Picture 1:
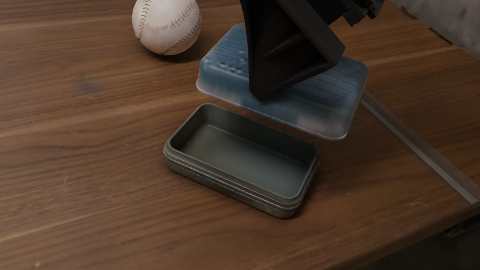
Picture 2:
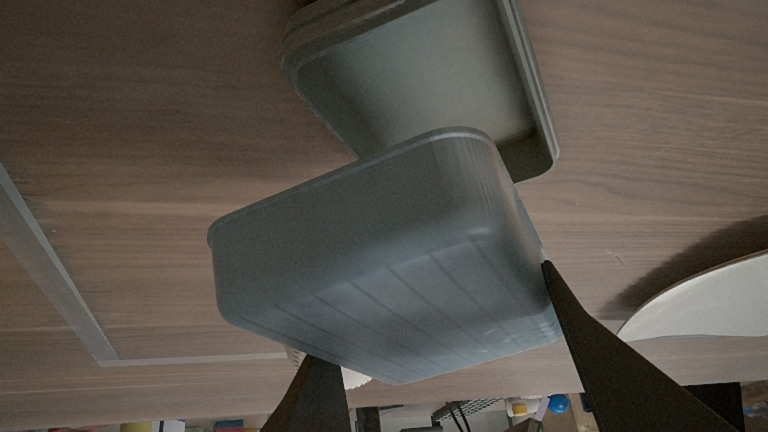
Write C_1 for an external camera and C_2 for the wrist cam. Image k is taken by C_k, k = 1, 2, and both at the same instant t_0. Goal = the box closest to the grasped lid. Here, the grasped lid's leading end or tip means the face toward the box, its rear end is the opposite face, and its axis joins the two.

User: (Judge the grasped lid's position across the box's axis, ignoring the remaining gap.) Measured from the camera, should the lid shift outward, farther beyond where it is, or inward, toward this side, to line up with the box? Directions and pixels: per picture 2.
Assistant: Outward
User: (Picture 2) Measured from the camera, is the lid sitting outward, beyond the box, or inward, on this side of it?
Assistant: Inward
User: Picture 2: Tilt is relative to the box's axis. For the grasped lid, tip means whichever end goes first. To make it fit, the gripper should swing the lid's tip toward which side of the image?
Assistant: Right
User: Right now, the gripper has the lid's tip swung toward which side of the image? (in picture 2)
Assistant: Left
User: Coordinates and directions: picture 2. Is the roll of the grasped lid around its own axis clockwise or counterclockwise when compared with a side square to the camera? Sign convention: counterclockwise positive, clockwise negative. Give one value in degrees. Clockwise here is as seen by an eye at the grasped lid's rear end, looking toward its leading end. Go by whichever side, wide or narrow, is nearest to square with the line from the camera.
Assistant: 16.5
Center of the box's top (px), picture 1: [245, 146]
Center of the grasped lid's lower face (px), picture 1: [281, 88]
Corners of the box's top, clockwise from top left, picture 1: [204, 99], [322, 146], [295, 202], [162, 145]
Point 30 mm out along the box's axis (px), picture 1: [251, 118]
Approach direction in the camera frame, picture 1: [-0.15, 0.75, 0.65]
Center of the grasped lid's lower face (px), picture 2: [412, 260]
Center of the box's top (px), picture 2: [442, 129]
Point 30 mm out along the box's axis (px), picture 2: [456, 195]
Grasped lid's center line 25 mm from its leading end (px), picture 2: [428, 335]
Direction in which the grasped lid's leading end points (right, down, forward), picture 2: [-0.17, -0.85, 0.49]
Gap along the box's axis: 56.9 mm
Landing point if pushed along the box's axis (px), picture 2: [391, 122]
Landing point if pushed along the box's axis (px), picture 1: [267, 142]
